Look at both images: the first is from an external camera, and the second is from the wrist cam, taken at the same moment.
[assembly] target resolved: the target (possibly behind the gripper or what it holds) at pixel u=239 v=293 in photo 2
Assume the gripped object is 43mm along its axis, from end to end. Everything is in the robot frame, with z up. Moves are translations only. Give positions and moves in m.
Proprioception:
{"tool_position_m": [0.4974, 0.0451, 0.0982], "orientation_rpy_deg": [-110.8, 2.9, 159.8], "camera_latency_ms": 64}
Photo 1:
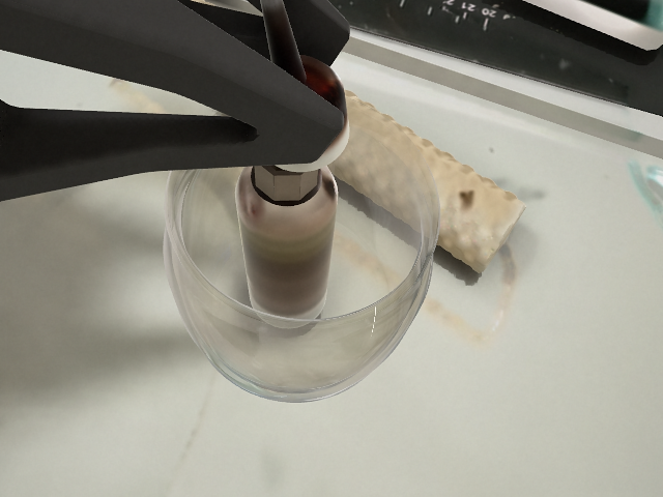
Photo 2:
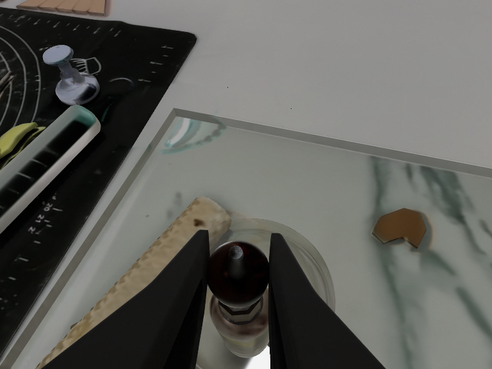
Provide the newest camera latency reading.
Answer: 64 ms
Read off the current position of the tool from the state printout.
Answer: [0.4974, 0.0451, 0.0982]
